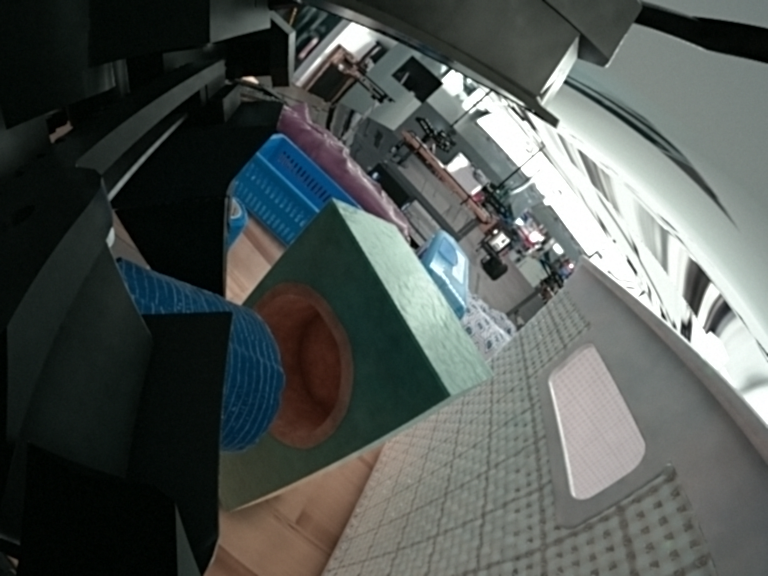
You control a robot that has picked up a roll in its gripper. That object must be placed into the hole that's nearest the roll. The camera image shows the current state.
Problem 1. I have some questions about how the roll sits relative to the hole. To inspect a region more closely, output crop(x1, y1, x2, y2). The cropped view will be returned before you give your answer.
crop(160, 250, 440, 530)
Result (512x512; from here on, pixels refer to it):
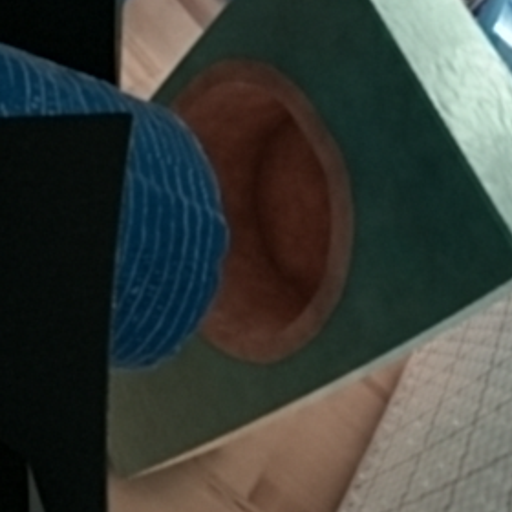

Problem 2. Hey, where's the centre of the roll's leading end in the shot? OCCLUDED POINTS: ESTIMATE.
(144, 242)

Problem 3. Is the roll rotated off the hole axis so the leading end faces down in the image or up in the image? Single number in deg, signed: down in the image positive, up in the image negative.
14

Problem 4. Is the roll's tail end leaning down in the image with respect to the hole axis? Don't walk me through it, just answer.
no

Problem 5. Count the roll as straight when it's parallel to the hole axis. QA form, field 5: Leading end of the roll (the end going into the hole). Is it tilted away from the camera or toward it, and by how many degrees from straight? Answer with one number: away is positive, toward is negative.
4°

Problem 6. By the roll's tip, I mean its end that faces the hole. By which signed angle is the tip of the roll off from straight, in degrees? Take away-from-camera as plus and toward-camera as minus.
+4°

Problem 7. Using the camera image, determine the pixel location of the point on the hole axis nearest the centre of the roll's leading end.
(136, 218)

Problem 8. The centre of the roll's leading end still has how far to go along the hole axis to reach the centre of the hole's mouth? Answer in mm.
24 mm

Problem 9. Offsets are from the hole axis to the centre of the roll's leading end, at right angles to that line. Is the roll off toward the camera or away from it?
toward

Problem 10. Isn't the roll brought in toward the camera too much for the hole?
Yes

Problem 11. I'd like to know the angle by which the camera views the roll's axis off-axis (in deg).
55°

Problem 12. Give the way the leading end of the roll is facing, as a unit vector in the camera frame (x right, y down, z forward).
[0.52, 0.34, 0.79]

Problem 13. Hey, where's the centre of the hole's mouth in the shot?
(232, 211)

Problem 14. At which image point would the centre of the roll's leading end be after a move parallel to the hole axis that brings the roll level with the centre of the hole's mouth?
(241, 232)
